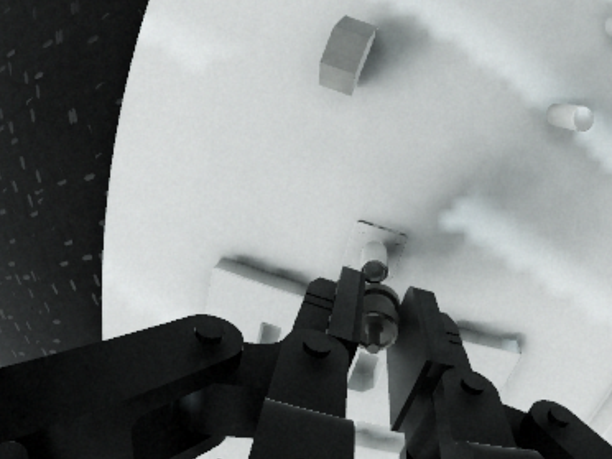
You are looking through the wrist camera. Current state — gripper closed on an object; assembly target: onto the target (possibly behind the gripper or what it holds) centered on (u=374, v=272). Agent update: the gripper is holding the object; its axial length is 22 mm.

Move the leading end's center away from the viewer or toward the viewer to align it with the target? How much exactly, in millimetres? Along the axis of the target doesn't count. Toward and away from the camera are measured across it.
Toward, 9 mm
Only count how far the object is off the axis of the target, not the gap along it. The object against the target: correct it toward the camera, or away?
toward the camera
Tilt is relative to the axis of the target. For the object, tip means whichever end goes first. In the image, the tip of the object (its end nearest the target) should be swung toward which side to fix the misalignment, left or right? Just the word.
left
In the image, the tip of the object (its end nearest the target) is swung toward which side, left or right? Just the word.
right
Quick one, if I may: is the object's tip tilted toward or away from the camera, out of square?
Toward
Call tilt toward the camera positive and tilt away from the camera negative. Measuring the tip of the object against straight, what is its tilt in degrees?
+3°
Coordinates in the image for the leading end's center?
[375, 303]
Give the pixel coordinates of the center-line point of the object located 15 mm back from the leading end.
[373, 332]
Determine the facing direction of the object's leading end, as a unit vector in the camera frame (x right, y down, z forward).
[0.01, -0.32, 0.95]
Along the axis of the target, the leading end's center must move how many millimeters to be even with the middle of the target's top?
2 mm
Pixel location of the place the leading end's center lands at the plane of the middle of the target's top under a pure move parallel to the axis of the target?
[375, 299]
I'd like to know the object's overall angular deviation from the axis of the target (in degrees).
3 deg
